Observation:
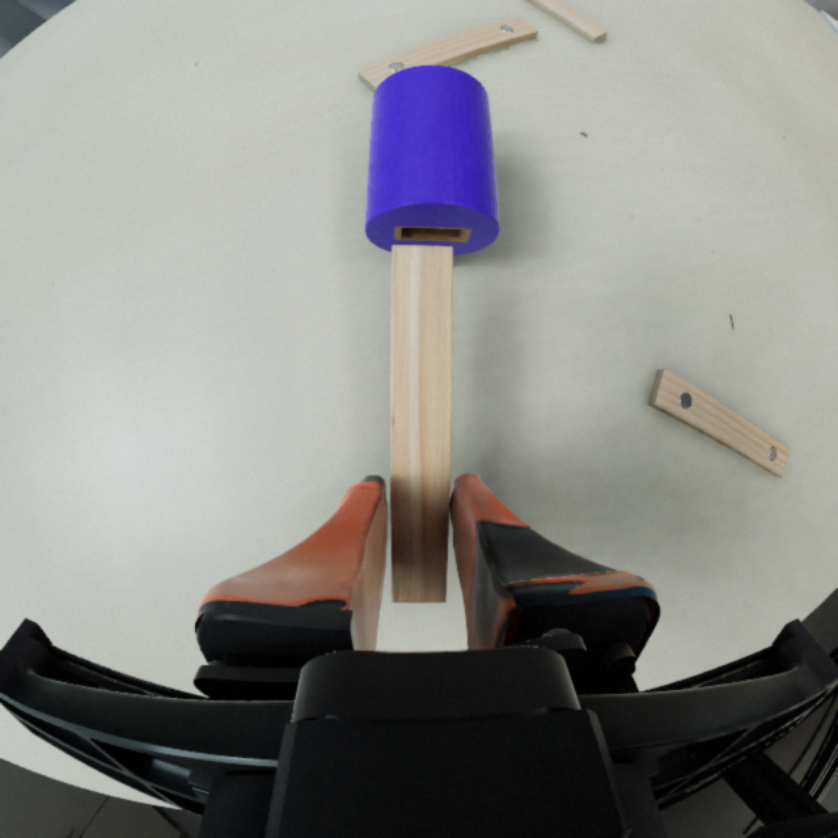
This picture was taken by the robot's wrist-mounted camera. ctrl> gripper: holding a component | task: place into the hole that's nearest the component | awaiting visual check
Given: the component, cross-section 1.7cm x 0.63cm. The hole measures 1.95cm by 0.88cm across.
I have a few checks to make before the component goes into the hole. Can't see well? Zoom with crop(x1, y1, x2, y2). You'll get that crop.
crop(240, 140, 590, 490)
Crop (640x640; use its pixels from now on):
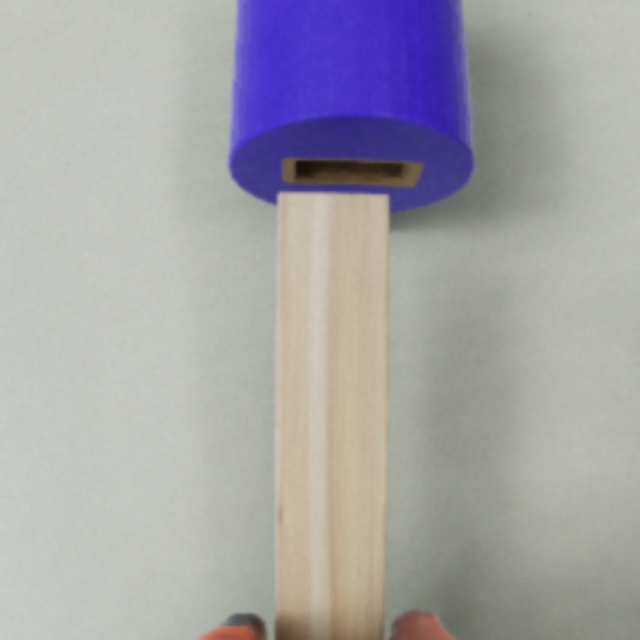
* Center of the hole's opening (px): (351, 172)
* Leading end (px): (333, 197)
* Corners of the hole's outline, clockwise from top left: (295, 160), (411, 164), (403, 184), (294, 181)
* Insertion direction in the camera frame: [0.00, -1.00, -0.02]
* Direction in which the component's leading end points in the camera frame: [0.01, -0.99, -0.12]
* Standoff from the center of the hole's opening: 9.0 mm
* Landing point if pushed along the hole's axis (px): (333, 146)
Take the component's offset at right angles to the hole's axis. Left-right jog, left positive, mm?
-3.0 mm
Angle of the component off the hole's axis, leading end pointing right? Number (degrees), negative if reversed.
1
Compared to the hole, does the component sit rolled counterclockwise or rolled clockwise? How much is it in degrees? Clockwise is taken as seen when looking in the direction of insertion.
Counterclockwise, 3 degrees
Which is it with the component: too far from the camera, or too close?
Too close to the camera, 10.1 mm.
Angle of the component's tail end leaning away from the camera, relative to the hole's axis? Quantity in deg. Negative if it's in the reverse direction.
6
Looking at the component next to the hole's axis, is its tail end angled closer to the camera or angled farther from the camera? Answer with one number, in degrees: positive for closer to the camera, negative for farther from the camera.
-6
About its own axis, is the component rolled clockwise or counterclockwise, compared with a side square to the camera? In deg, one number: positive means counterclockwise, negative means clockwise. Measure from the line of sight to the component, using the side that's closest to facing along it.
0
